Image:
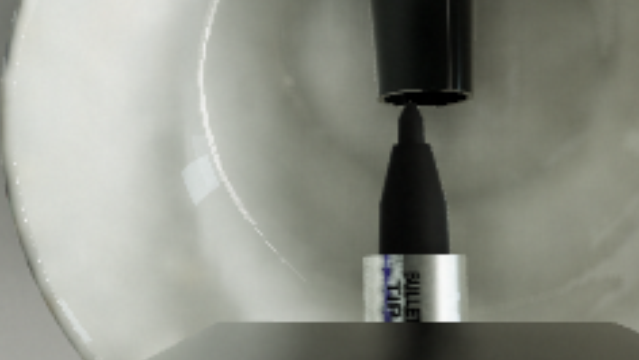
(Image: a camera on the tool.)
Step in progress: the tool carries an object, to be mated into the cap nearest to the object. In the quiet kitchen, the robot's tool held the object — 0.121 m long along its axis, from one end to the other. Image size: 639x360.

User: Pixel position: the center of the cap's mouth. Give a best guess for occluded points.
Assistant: (425, 98)

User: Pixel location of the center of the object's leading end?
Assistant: (410, 101)

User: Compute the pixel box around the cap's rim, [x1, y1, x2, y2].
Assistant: [383, 90, 467, 106]

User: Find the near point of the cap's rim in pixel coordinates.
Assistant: (425, 90)

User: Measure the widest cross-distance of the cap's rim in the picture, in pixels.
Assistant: 84

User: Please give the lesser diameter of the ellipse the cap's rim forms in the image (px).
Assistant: 16

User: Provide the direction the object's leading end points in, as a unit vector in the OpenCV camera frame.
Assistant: [-0.02, -0.99, 0.14]

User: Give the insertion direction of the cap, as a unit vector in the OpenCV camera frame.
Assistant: [-0.02, -0.99, 0.15]

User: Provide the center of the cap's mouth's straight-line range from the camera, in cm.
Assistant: 18.1 cm

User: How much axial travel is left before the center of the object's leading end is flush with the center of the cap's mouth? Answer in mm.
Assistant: 1.7 mm

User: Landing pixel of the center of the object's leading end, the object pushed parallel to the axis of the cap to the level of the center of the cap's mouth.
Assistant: (410, 91)

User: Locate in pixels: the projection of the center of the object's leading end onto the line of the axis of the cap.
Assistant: (425, 108)

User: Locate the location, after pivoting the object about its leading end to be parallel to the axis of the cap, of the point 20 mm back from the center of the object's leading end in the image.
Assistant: (414, 231)

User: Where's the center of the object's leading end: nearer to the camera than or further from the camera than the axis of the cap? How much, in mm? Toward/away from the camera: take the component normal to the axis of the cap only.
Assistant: Hard to tell from this view: probably between 10.0 mm nearer and 0.0 mm. A closer look or another angle would help.
